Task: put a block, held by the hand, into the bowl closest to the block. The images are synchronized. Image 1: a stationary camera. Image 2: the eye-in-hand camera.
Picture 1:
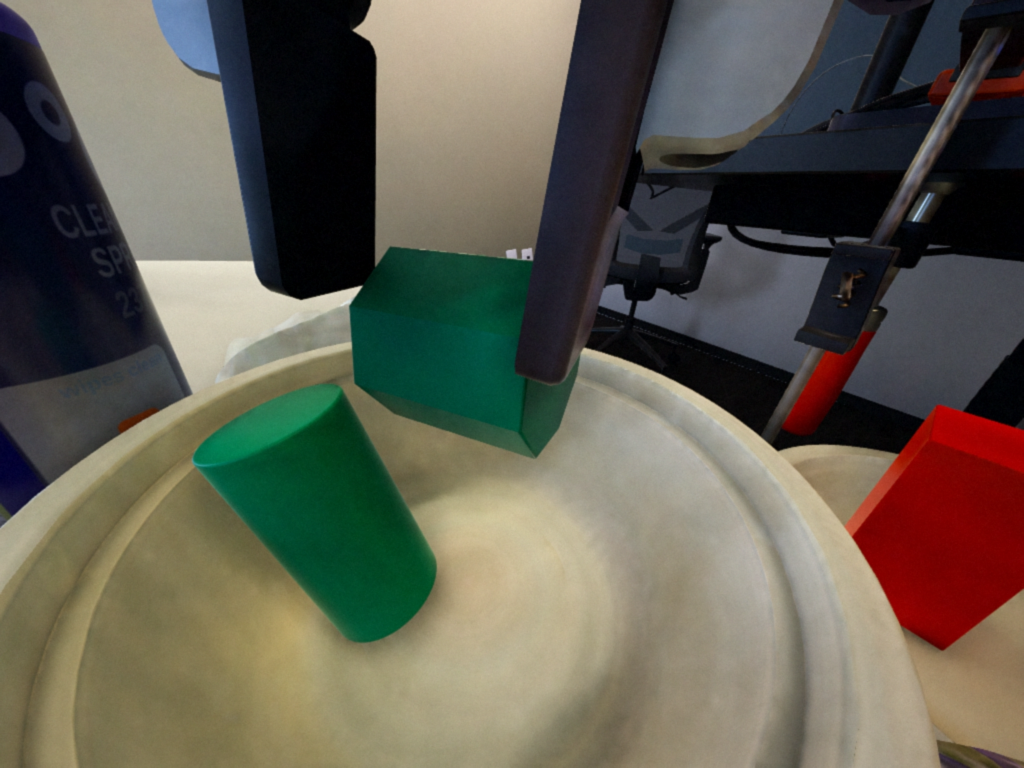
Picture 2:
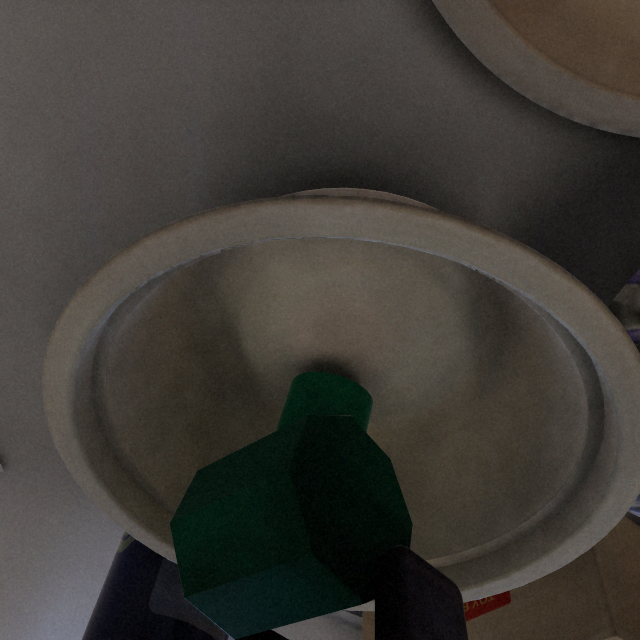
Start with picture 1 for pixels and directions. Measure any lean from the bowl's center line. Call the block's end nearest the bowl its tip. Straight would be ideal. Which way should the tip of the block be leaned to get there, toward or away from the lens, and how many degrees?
Away from the lens, 8.3°
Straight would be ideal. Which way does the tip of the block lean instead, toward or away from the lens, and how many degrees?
Toward the lens, 8.3°
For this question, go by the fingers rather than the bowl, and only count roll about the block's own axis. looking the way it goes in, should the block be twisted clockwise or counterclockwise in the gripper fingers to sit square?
counterclockwise
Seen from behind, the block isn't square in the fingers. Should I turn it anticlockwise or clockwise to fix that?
anticlockwise
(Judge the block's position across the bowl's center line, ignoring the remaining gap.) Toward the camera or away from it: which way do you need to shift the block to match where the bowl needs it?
Toward
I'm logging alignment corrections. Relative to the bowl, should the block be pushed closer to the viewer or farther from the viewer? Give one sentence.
It should be pushed closer to the viewer.
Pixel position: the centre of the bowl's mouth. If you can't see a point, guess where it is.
(465, 447)
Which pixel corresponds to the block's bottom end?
(476, 421)
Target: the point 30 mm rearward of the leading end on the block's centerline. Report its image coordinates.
(483, 297)
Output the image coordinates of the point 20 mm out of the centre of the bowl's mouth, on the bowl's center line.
(465, 371)
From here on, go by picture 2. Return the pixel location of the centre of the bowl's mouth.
(334, 465)
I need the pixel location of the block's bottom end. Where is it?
(313, 462)
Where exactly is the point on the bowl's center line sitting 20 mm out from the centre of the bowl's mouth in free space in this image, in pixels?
(327, 533)
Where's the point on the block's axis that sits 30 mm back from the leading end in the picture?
(280, 564)
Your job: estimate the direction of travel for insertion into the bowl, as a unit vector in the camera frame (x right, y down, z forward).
[0.10, -0.62, 0.78]
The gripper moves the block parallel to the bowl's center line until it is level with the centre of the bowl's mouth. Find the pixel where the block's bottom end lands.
(314, 453)
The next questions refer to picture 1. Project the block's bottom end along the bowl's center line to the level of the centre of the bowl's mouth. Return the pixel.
(475, 431)
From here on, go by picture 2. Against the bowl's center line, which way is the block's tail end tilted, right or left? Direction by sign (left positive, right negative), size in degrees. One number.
7.3
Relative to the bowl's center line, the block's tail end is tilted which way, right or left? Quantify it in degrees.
left, 7.3°
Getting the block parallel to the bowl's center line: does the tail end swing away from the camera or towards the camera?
away
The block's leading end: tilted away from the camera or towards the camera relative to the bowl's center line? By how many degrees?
away, 4.8°
